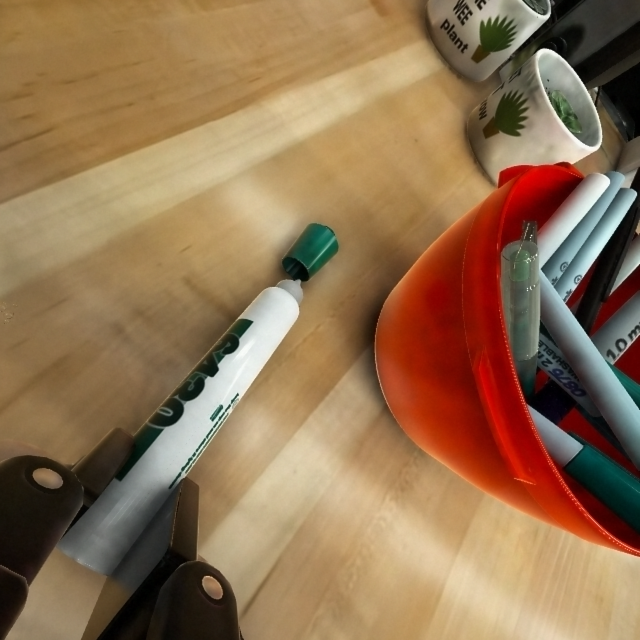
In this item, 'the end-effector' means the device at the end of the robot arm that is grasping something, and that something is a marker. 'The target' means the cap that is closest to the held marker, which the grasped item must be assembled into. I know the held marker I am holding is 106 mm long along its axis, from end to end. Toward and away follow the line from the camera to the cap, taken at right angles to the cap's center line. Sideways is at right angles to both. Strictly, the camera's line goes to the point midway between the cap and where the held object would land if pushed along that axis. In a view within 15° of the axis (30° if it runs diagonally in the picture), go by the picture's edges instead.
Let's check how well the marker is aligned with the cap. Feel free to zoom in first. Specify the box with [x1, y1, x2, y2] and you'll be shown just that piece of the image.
[210, 260, 340, 390]
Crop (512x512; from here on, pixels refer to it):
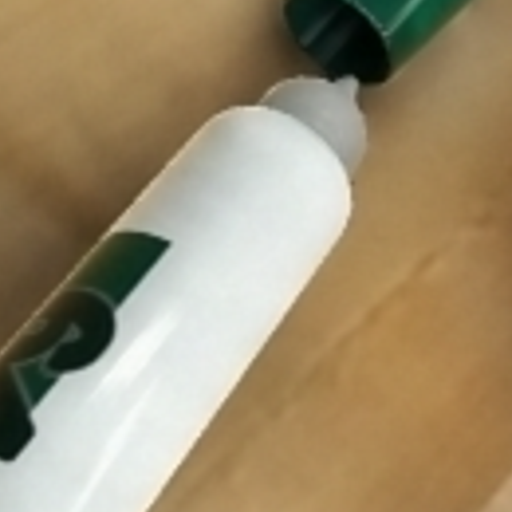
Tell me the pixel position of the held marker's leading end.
(352, 80)
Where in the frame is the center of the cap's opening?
(337, 37)
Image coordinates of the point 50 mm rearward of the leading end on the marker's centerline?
(74, 429)
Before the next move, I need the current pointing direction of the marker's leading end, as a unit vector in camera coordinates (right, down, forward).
[0.43, -0.66, 0.62]
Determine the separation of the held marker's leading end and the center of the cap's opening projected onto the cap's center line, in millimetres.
5.9 mm
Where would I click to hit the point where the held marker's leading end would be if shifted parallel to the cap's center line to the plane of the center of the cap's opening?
(381, 45)
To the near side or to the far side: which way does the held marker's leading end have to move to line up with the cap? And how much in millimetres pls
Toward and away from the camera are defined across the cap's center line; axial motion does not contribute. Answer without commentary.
far side, 4.7 mm
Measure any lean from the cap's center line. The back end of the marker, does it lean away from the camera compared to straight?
No
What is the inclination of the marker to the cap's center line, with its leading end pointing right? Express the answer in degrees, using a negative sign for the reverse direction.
-1.1
